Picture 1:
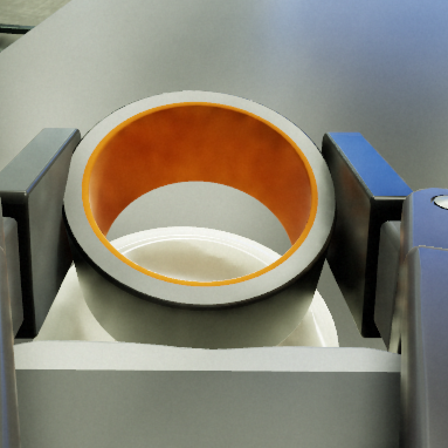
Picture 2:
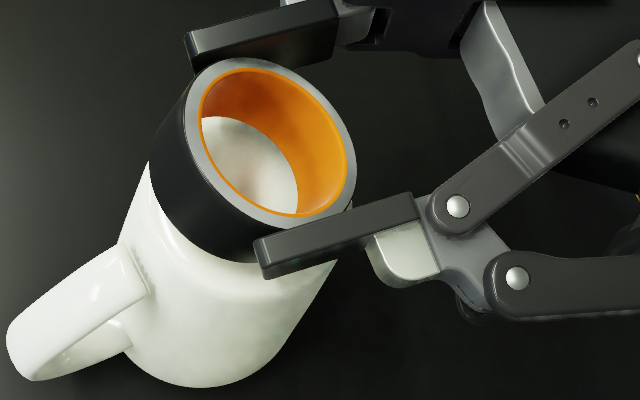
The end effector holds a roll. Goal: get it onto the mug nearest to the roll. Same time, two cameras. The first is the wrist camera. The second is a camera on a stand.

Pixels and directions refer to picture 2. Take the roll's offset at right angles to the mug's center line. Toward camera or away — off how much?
3.9 mm toward the camera.
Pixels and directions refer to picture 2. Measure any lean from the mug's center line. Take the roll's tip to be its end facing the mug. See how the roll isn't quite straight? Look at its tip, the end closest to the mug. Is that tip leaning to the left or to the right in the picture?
Left
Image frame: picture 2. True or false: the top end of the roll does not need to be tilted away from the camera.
True
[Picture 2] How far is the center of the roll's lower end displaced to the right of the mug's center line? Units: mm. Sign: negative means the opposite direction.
-6.0
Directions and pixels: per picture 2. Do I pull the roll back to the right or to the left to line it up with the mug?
right
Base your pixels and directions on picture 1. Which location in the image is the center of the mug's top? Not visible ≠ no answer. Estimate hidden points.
(190, 316)
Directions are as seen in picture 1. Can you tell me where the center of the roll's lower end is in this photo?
(198, 256)
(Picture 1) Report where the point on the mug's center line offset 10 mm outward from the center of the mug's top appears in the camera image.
(193, 278)
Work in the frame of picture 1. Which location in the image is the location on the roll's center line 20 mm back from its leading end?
(204, 194)
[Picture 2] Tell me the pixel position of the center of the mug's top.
(254, 191)
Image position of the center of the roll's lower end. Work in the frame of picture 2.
(235, 179)
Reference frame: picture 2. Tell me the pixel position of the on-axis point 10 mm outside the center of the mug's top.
(262, 176)
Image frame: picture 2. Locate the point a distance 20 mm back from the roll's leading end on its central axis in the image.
(271, 142)
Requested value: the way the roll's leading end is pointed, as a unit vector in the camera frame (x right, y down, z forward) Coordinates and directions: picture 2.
[-0.53, 0.42, 0.73]
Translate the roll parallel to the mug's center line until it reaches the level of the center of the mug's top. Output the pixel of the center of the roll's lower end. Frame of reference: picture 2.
(229, 193)
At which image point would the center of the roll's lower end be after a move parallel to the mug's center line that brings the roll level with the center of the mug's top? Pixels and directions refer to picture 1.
(195, 290)
